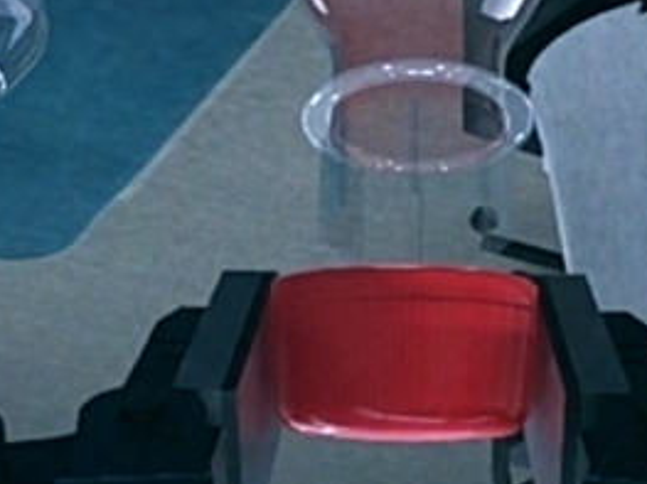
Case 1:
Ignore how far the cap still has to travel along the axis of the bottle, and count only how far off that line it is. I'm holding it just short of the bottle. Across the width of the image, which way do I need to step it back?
To the right.
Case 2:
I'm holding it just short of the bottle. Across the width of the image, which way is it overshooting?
To the left.
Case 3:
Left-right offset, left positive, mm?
2 mm
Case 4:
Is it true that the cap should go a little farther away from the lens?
Yes
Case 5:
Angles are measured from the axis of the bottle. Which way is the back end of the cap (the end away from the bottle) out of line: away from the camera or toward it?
Away from the camera
